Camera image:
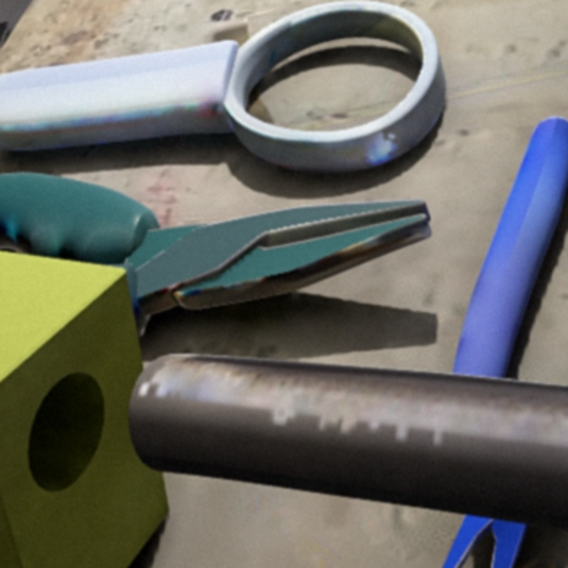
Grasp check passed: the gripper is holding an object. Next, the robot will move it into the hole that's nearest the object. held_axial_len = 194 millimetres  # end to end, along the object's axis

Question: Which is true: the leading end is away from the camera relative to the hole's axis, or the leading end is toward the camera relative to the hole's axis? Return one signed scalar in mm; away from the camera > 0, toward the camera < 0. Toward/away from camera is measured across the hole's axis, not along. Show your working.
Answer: Leading end at (163, 412), hole at (68, 432)
Gap along the axis ≈ 17.5 mm
Pushed straight in, it lands at (69, 392)
Its miss has a component of 9.2 px toward the camera
Scale that way ≈ 3.51 px/mm
Offset = 9.2 / 3.51 = 2.6 mm
Answer: -2.6
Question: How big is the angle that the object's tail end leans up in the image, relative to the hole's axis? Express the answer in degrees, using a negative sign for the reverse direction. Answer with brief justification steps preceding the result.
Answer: Leading end at (163, 412)
50 mm back along its center line: (496, 444)
If it were straight, that would be at (500, 484)
The difference has a component of 35.5 px up in the image
At about 7.99 px/mm, that's 35.5 / 7.99 = 4.4 mm
Its tail end leans asin(4.4 / 50) = 5° that way, so its leading end points down in the image
Answer: 5
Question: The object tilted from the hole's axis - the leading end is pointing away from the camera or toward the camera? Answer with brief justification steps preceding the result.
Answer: If it were straight, the object would be seen about 62° from end-on
It's seen about 55° from end-on
Its tail end leans 62 - 55 = 7° toward the camera, so its leading end points away from the camera
Answer: away
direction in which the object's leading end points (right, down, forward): [-0.86, -0.03, 0.51]
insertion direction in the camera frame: [-0.90, -0.14, 0.42]
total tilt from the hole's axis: 9°
